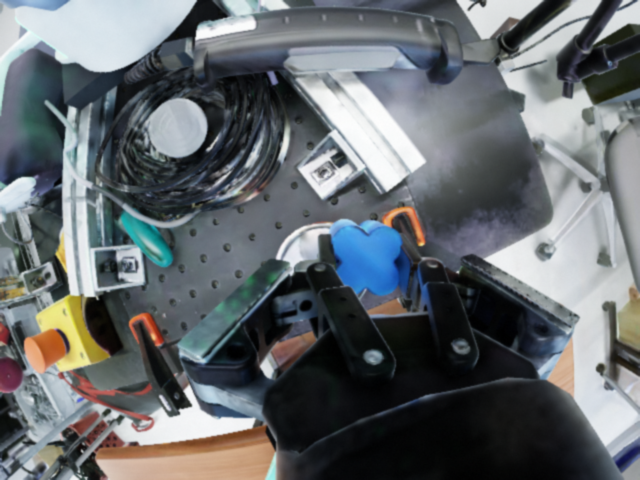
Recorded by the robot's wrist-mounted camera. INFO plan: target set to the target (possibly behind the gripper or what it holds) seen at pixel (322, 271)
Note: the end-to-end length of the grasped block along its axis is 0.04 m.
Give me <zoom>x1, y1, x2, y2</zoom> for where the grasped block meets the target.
<zoom>240, 100, 480, 340</zoom>
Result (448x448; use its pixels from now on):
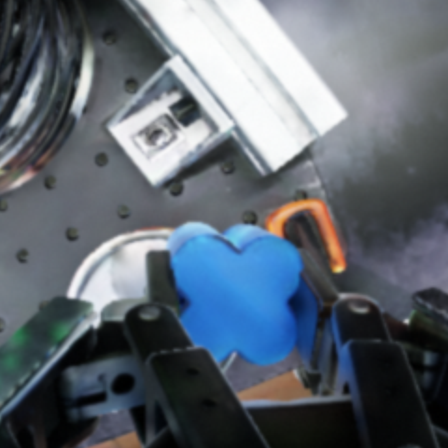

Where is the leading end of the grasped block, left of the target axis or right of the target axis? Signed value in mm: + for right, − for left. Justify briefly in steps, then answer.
Leading end at [218, 276], target at [153, 320]
Gap along the axis ≈ 7.5 mm
Pushed straight in, it lands at [216, 274]
Its miss has a component of 63.1 px right
Scale that way ≈ 2.82 px/mm
Offset = 63.1 / 2.82 = 22.4 mm
=> 22.4

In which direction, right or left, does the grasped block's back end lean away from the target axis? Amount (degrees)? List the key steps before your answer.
Leading end at [218, 276]
30 mm back along its center line: [232, 294]
If it were straight, that would be at [227, 288]
The difference has a component of 4.4 px right
At about 3.42 px/mm, that's 4.4 / 3.42 = 1.3 mm
Its back end leans asin(1.3 / 30) = 2° that way, so its leading end points left
=> 2° right

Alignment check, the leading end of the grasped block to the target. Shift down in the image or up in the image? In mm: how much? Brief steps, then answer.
Leading end at [218, 276], target at [153, 320]
Gap along the axis ≈ 7.5 mm
Pushed straight in, it lands at [216, 274]
Its miss has a component of 45.7 px up in the image
Scale that way ≈ 2.79 px/mm
Offset = 45.7 / 2.79 = 16.4 mm
=> 16.4 mm down

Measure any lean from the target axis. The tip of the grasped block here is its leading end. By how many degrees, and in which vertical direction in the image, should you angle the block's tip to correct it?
4° down

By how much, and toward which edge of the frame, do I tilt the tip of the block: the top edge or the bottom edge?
4° toward the bottom edge

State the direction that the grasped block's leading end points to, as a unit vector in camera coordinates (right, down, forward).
[-0.01, -0.15, 0.99]

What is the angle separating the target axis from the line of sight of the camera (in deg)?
11

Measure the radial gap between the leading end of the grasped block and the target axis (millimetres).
27.8
